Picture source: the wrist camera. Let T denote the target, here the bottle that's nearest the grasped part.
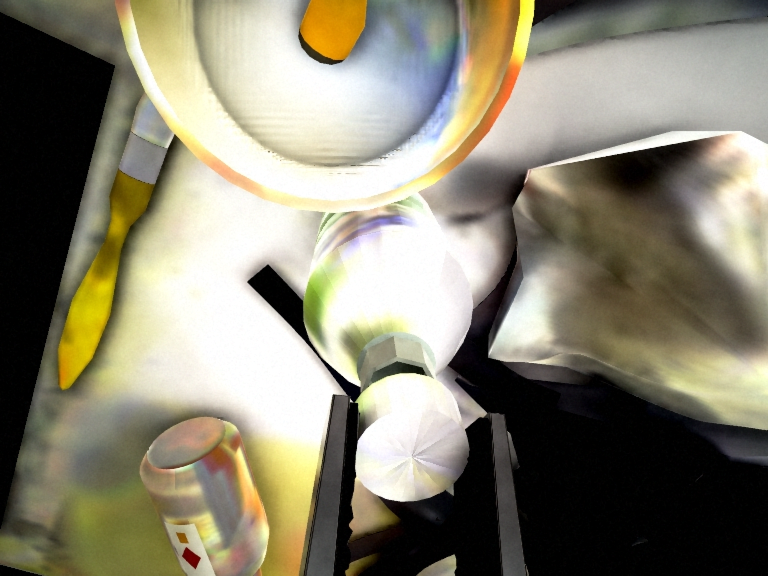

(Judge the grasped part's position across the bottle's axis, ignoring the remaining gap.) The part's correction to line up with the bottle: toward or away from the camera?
Away
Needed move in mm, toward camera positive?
-4.5 mm
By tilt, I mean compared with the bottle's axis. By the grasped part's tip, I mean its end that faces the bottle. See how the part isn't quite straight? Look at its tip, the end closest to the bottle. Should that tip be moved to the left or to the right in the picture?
Right
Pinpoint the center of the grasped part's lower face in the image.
(403, 414)
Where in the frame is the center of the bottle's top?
(399, 390)
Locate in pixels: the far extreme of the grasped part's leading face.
(408, 455)
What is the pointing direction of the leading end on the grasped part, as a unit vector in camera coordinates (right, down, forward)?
[-0.09, -0.39, 0.92]
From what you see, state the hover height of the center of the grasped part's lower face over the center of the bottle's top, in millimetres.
17.8 mm
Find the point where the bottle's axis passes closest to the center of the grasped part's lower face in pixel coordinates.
(404, 428)
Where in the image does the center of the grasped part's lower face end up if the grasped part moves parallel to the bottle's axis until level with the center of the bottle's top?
(398, 377)
